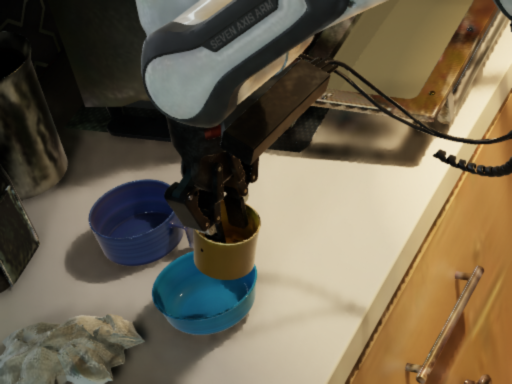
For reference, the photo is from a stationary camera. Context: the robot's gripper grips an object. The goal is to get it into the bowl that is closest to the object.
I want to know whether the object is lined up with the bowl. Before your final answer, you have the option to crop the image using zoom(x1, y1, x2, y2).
zoom(100, 74, 410, 384)
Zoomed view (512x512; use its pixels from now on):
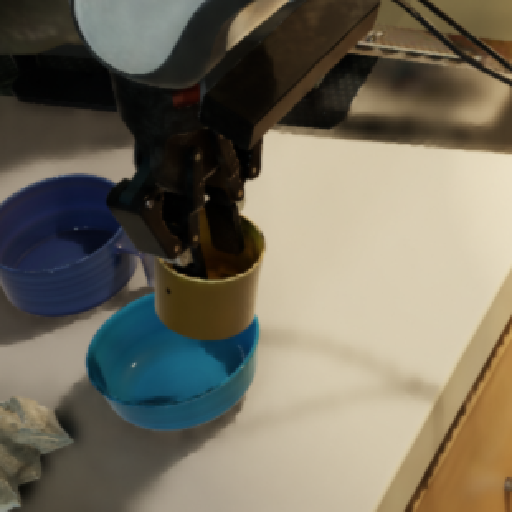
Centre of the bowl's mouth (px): [171, 344]
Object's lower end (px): [205, 306]
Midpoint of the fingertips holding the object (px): [212, 269]
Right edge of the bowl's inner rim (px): [253, 318]
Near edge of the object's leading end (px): [215, 341]
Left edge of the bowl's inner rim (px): [89, 370]
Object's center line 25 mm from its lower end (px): [206, 278]
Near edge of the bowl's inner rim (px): [188, 397]
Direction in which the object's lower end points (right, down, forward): [-0.04, 0.75, 0.66]
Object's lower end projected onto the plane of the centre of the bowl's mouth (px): [219, 353]
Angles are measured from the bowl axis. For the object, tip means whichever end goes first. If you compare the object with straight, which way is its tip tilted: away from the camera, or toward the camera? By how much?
Away from the camera, 6.5 degrees
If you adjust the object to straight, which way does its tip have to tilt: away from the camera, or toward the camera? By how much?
Toward the camera, 6.5 degrees
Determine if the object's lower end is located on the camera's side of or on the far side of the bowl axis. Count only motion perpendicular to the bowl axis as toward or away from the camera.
Camera's side
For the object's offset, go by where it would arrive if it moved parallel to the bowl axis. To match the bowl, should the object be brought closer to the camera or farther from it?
Farther
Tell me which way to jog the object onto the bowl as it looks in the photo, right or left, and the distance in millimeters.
Left, 28.1 millimeters
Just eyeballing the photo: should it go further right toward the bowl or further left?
It should go further left.
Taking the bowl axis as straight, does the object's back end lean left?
No
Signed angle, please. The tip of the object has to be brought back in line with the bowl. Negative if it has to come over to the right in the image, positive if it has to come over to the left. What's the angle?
-14.1°
